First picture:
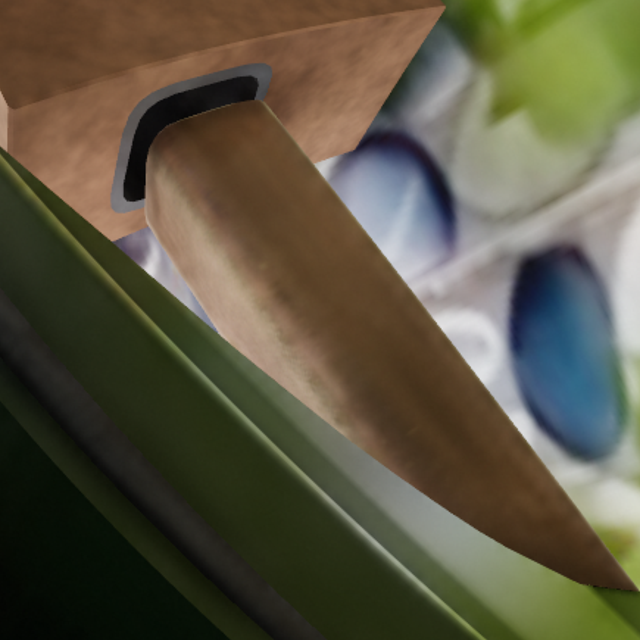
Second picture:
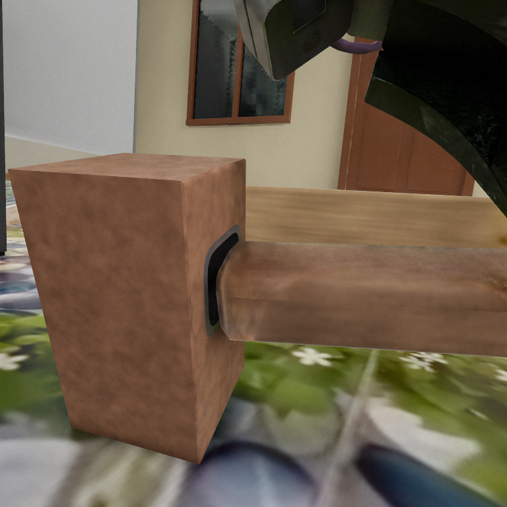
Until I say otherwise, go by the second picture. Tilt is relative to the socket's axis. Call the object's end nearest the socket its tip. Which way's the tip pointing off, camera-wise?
Toward the camera.
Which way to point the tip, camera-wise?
Away from the camera.
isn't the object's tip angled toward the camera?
yes
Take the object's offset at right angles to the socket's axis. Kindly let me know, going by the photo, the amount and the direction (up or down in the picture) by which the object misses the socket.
Down, 3 mm
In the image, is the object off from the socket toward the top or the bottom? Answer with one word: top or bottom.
bottom
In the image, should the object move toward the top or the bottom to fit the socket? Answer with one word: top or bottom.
top
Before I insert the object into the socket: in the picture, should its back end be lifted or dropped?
Dropped
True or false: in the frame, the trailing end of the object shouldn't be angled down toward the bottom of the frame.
False
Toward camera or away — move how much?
2 mm away from the camera.
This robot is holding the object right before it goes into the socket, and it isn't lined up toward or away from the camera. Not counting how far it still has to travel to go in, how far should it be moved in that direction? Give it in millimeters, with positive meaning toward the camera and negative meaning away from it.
-2 mm
